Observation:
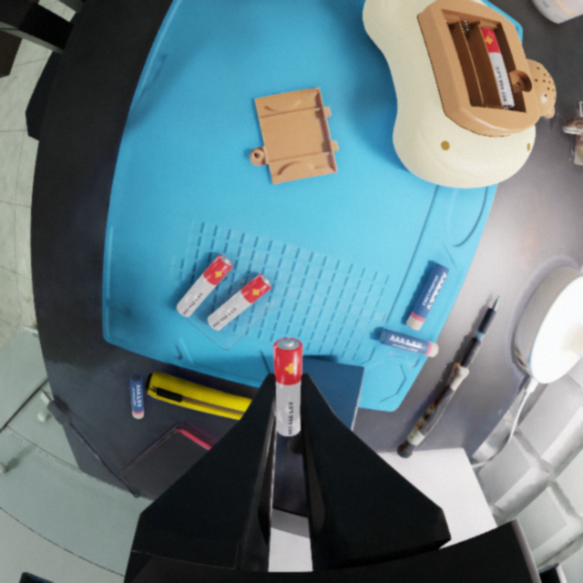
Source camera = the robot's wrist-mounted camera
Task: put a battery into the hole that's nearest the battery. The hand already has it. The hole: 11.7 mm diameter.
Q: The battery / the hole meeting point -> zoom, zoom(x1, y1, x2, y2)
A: zoom(240, 350, 360, 470)
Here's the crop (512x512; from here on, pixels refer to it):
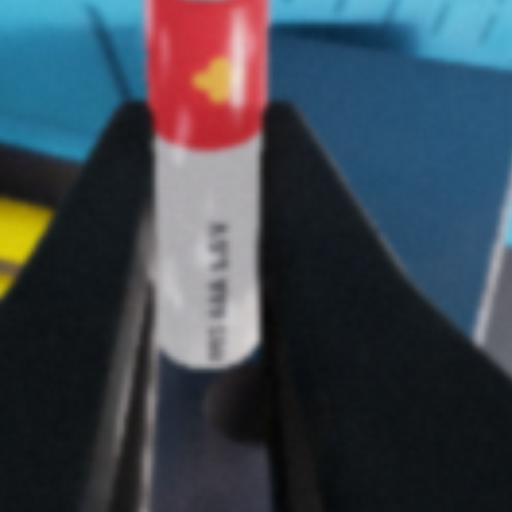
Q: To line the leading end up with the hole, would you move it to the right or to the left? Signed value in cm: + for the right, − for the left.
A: 0.5
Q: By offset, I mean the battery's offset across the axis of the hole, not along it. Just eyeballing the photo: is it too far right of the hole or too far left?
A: It's too far left.
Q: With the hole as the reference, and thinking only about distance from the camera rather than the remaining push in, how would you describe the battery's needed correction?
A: Closer to the camera
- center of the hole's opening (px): [261, 403]
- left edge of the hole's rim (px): [203, 403]
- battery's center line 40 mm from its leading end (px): [206, 4]
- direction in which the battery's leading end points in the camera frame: [0.00, 0.95, 0.33]
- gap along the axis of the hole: 0.7 cm
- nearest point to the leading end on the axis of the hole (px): [261, 361]
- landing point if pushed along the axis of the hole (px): [208, 377]
